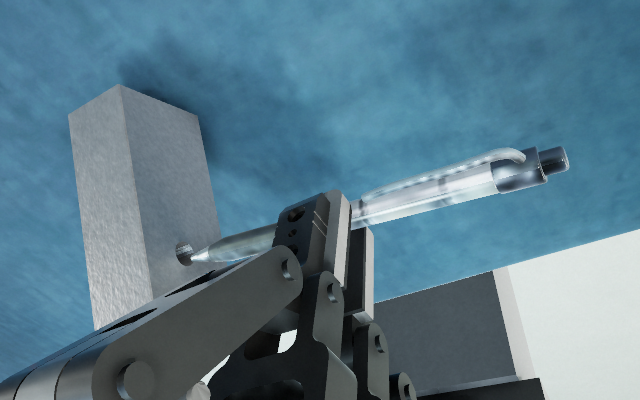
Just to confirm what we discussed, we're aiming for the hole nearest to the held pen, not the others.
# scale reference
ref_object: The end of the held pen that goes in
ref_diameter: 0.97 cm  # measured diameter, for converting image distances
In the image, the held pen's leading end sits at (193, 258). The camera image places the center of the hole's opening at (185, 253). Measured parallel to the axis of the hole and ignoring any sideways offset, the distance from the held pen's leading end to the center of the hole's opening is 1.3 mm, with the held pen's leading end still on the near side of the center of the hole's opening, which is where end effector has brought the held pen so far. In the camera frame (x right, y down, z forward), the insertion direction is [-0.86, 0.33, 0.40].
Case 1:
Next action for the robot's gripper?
Tilt the held pen's rear end 4° toward the top of the picture and 8° to the far side, pivoting on its leading end. Move the held pen 0.0030 m toward the top of the picture and 0.0021 m to the near side. Then guide it straight in.
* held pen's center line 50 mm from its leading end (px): (288, 232)
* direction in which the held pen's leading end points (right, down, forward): [-0.82, 0.25, 0.52]
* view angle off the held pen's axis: 43°
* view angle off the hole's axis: 50°
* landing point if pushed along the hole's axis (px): (190, 259)
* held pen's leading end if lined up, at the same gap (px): (187, 252)
